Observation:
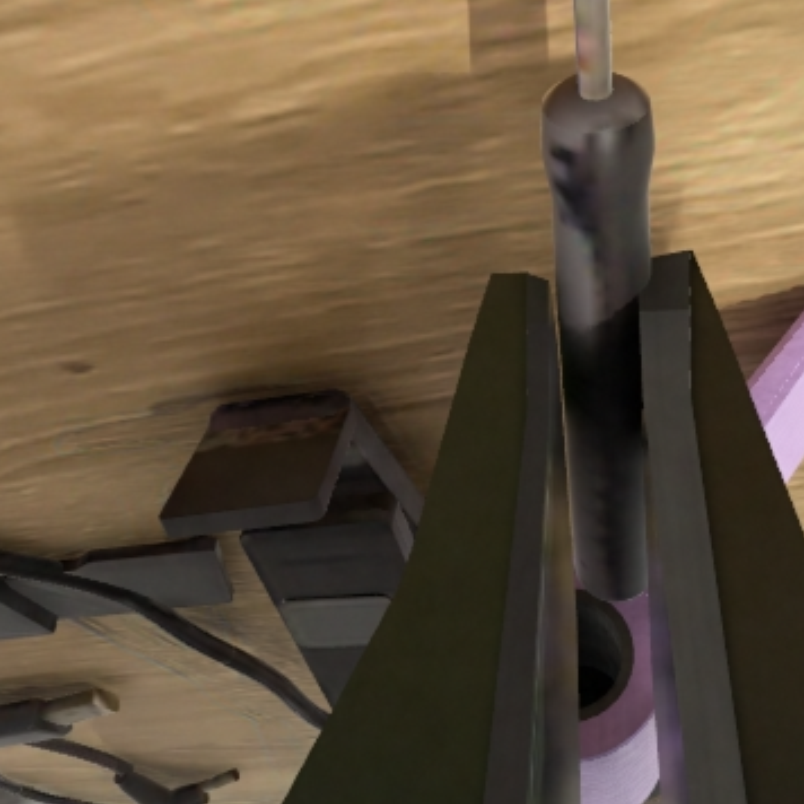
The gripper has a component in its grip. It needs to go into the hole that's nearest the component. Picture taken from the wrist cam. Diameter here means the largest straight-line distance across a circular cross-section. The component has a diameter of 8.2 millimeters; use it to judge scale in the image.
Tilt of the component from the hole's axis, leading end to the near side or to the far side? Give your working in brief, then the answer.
Leading end at x=615, y=570
50 mm back along its center line: x=600, y=182
If it were straight, that would be at x=596, y=296
The difference has a component of 122.3 px to the far side
At about 11.63 px/mm, that's 122.3 / 11.63 = 10.5 mm
Its rear end leans asin(10.5 / 50) = 12° that way, so its leading end points to the near side
Answer: Near side
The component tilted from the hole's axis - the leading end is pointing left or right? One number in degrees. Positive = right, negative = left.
-2
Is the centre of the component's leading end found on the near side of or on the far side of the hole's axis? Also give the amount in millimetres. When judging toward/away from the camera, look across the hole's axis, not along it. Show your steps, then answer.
Leading end at x=615, y=570, hole at x=568, y=653
Gap along the axis ≈ 14.6 mm
Pushed straight in, it lands at x=618, y=617
Its miss has a component of 28.7 px to the far side
Scale that way ≈ 9.09 px/mm
Offset = 28.7 / 9.09 = 3.2 mm
Answer: Far side, 3.2 mm
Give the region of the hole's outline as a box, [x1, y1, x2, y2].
[514, 599, 622, 710]
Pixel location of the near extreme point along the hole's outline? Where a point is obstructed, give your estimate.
x=574, y=709
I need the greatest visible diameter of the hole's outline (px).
111 px
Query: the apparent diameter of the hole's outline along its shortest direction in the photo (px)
107 px
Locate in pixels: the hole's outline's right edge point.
x=622, y=645
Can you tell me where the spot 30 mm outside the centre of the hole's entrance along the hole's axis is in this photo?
x=548, y=551
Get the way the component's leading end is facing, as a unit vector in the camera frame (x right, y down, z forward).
[0.06, 0.75, 0.66]
